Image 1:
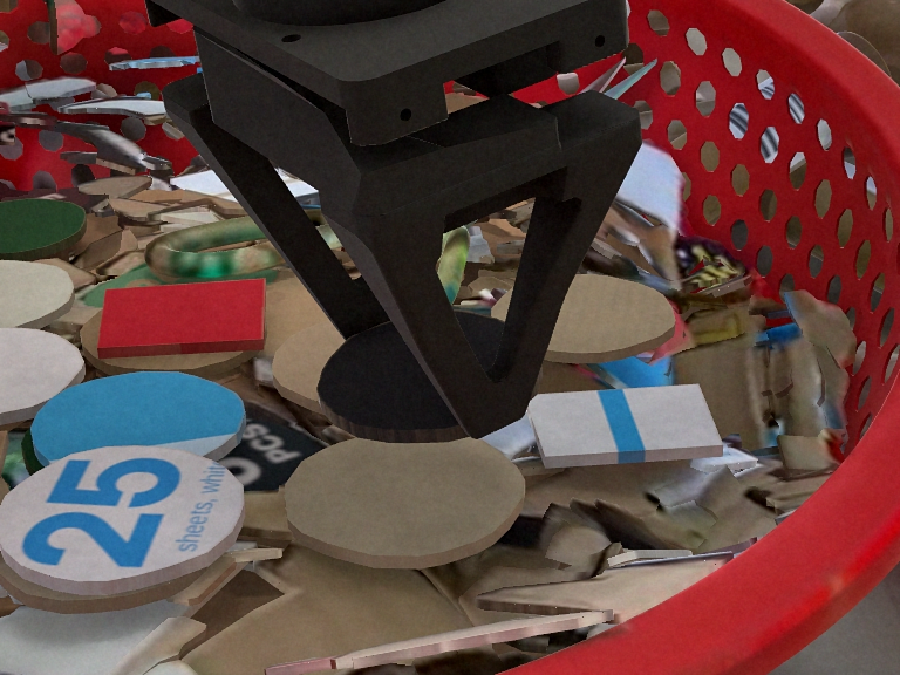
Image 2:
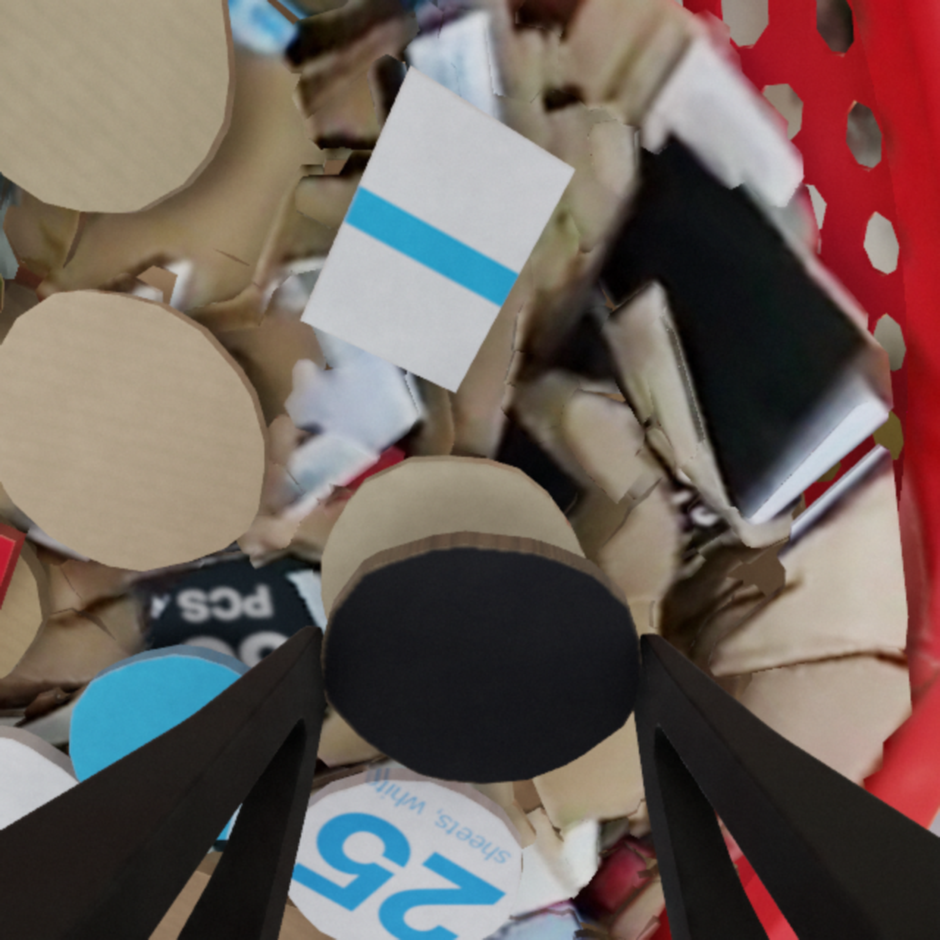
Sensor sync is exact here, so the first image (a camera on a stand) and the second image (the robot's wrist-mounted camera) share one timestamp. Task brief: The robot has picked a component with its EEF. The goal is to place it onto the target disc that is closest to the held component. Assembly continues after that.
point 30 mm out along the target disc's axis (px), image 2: (443, 675)
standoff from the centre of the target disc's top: 32 mm
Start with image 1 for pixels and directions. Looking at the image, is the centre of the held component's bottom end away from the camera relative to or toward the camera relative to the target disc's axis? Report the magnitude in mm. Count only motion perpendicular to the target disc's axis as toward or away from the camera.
toward, 3 mm
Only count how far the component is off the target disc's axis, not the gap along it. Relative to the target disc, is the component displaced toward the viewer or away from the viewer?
Toward the viewer
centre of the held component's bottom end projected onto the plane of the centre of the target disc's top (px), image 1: (434, 493)
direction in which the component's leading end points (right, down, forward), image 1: [0.12, 0.86, 0.50]
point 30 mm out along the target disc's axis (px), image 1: (399, 382)
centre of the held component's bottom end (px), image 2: (480, 659)
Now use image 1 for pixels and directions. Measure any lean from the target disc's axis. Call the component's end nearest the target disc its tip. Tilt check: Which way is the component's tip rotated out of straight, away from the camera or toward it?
The tip is rotated 3° away from the camera.
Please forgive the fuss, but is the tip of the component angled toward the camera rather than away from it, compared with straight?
No
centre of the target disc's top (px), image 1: (403, 488)
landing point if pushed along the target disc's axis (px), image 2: (481, 569)
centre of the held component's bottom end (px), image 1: (430, 380)
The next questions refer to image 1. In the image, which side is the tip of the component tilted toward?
Right
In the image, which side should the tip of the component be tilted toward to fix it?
Left
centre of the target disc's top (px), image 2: (451, 589)
